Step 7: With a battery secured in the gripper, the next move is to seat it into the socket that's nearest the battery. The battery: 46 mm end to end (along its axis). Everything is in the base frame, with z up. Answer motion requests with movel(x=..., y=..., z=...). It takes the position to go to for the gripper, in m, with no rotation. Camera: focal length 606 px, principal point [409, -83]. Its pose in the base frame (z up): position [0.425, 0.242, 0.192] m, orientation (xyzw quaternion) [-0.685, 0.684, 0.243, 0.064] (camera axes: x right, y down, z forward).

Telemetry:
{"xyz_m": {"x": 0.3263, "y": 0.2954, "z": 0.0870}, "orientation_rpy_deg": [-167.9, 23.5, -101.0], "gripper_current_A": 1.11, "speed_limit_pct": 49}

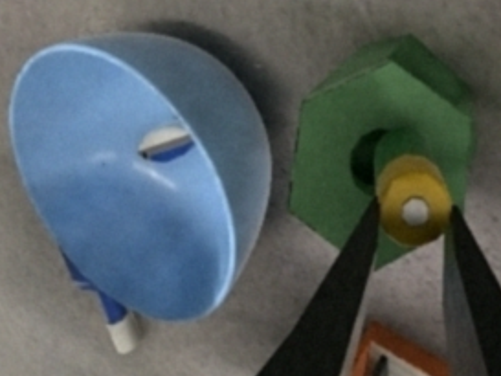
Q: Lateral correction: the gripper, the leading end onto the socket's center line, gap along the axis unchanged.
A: movel(x=0.3245, y=0.2997, z=0.0911)
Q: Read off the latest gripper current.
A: 1.11 A
